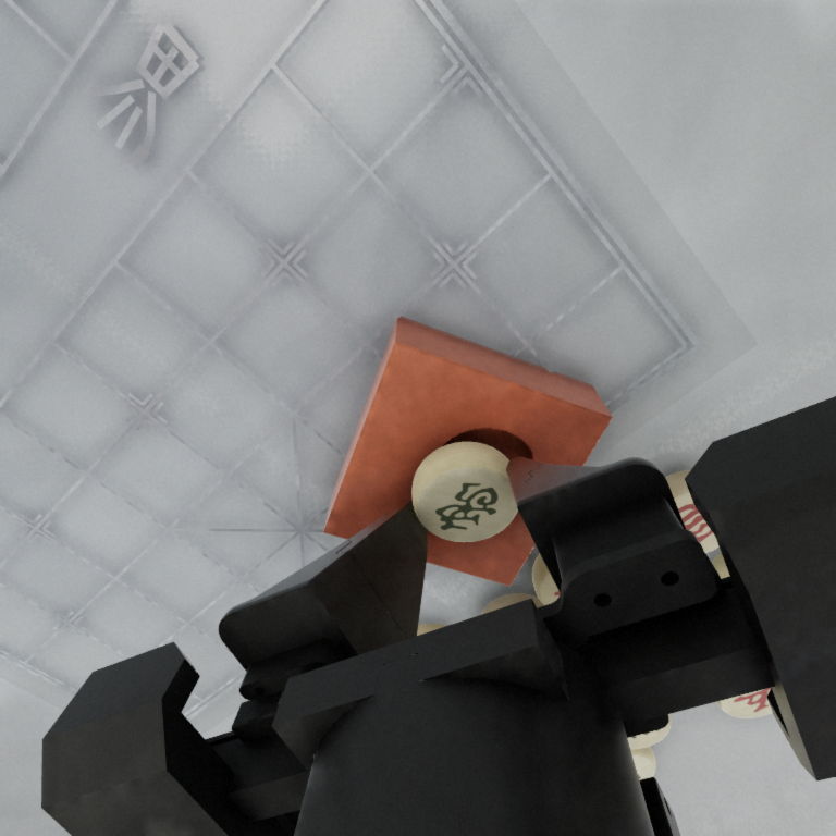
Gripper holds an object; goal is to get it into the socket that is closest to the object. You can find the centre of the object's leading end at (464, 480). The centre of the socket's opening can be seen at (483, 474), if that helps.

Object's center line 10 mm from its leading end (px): (466, 499)
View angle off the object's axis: 41°
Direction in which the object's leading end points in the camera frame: [-0.02, -0.56, 0.83]
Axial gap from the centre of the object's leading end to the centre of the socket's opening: 2.0 mm
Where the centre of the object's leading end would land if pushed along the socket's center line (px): (463, 477)
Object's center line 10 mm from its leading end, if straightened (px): (466, 497)
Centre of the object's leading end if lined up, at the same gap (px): (484, 477)
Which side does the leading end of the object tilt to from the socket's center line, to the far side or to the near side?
Near side
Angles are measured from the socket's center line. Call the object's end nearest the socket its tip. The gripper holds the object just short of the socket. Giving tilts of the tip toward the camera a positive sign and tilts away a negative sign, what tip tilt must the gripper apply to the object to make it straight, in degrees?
-6°
